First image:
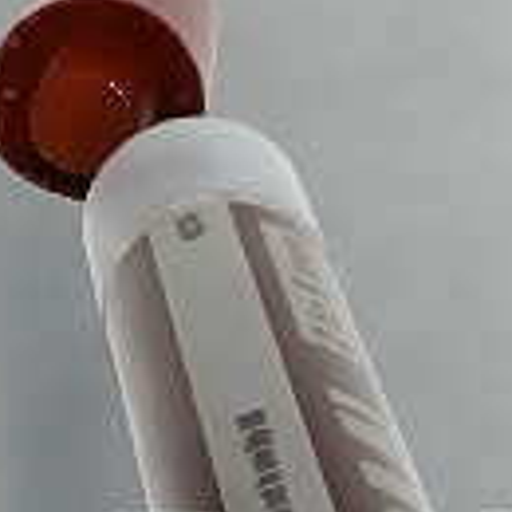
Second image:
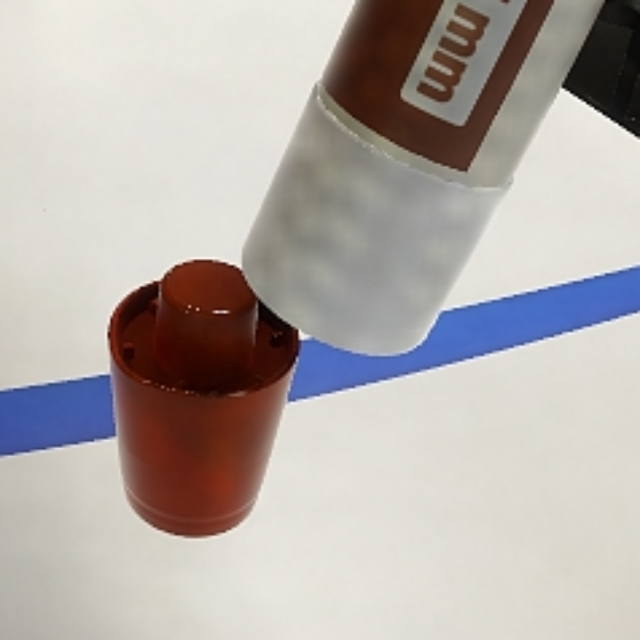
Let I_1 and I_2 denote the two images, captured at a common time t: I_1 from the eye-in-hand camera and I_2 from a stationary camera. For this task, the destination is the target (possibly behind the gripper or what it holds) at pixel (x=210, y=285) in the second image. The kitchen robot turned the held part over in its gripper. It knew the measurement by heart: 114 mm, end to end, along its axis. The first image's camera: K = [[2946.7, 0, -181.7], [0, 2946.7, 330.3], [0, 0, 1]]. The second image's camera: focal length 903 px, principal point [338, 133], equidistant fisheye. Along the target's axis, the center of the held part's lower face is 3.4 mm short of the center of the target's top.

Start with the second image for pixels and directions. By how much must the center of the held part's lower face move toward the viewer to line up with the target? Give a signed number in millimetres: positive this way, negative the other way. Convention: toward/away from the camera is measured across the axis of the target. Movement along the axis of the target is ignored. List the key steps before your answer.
The second image: leading end at [335, 290], target at [210, 285]
The first image: leading end at [193, 218], target at [83, 123]
Let g be the gap along the axis, d the offset away from the second image's camera, and s the offset to the right in the second image
s ≈ 11.1 mm
In the second image it looks 0.7 mm out along the axis: 0.81 g + 0.59 d - 0.05 s = 0.7
In the first image it looks 3.0 mm out along the axis: 0.38 g - 0.92 d - 0.06 s = 3.0
Solving: g = 3.4 mm, d = -2.6 mm
Answer: -2.6
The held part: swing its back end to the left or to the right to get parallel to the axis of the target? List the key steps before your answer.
Leading end at [335, 290]
20 mm back along its center line: [435, 90]
If it were straight, that would be at [376, 80]
The difference has a component of 62.0 px to the right
At about 12.81 px/mm, that's 62.0 / 12.81 = 4.8 mm
Its back end leans asin(4.8 / 20) = 14° that way, so its leading end points to the left
Answer: Left
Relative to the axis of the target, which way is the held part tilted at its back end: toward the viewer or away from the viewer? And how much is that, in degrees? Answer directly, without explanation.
Away, 4°
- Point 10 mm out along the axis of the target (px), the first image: [62, 167]
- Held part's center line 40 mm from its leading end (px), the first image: [265, 445]
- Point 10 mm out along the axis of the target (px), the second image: [220, 191]
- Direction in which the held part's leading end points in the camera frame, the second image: [-0.40, 0.85, 0.34]
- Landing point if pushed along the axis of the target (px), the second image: [328, 321]
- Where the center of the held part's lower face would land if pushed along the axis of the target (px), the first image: [198, 203]
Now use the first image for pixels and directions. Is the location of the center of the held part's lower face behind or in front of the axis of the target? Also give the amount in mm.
Behind, 2.6 mm
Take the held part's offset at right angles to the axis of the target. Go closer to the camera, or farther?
Closer.
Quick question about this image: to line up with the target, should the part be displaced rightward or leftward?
It should be displaced leftward.
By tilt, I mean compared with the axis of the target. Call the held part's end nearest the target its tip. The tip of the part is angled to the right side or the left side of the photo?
It is angled to the left side.
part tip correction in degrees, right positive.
14
